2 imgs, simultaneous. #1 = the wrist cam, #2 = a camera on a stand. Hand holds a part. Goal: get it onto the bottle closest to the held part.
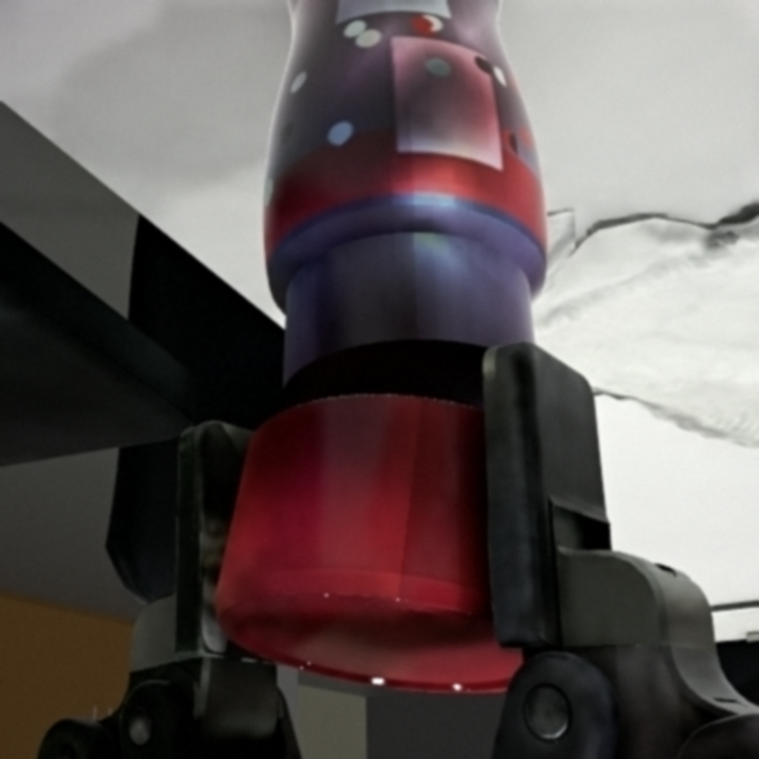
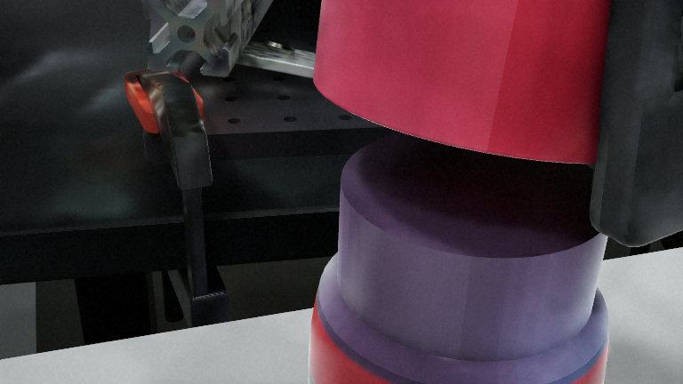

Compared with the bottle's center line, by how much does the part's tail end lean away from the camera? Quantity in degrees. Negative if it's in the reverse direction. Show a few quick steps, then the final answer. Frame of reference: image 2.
Leading end at (485, 103)
10 mm back along its center line: (498, 37)
If it were straight, that would be at (493, 39)
The difference has a component of 3.5 px away from the camera
At about 2.23 px/mm, that's 3.5 / 2.23 = 1.6 mm
Its tail end leans asin(1.6 / 10) = 9° that way, so its leading end points towards the camera
Answer: 9
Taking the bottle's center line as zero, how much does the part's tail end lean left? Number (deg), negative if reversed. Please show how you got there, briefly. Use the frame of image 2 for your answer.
Leading end at (485, 103)
10 mm back along its center line: (498, 37)
If it were straight, that would be at (493, 39)
The difference has a component of 4.8 px right
At about 7.05 px/mm, that's 4.8 / 7.05 = 0.7 mm
Its tail end leans asin(0.7 / 10) = 4° that way, so its leading end points left
Answer: -4
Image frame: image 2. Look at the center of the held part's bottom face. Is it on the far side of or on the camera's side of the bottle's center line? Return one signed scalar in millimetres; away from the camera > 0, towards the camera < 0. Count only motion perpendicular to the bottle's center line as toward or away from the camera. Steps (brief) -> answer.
Image 2: leading end at (485, 103), bottle at (475, 182)
Image 1: leading end at (408, 476), bottle at (411, 400)
Let g be the gap along the axis, d the offset away from image 2's camera, and s the offset to the right in image 2
s ≈ -0.1 mm
In image 2 it looks 11.9 mm out along the axis: 0.88 g + 0.47 d = 11.9
In image 1 it looks -1.1 mm across the axis (right is positive): -0.99 d + 0.1 s = -1.1
Solving: g = 12.9 mm, d = 1.1 mm
Answer: 1.1
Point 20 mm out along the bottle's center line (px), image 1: (417, 519)
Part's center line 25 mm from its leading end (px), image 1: (388, 636)
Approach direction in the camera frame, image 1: [-0.03, -0.90, 0.43]
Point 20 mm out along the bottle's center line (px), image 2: (491, 61)
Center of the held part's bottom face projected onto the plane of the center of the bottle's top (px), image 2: (475, 179)
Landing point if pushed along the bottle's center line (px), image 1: (404, 400)
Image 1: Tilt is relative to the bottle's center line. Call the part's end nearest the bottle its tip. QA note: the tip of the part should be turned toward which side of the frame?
Left
